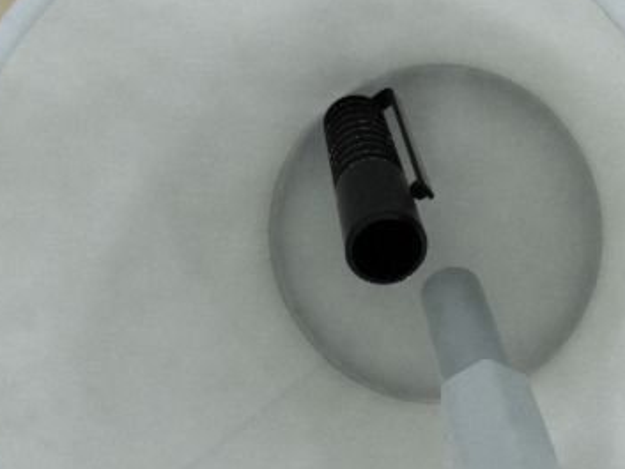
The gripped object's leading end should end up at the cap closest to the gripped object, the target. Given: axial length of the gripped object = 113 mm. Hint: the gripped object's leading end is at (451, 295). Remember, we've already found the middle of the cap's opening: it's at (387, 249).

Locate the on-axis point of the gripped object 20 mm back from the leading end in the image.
(475, 371)
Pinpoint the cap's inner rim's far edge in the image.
(395, 278)
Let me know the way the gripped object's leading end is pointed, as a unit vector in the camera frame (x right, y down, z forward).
[-0.17, -0.35, 0.92]
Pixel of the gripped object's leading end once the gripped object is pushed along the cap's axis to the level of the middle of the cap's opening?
(435, 247)
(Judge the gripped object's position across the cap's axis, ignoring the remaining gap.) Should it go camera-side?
Yes.
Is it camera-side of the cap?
No.
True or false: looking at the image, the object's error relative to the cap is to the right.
True
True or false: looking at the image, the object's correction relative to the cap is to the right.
False
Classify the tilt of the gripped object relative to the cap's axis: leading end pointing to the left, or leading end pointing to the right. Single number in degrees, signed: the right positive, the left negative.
1
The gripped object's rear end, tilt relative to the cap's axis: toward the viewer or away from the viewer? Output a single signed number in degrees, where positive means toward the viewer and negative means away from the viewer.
4
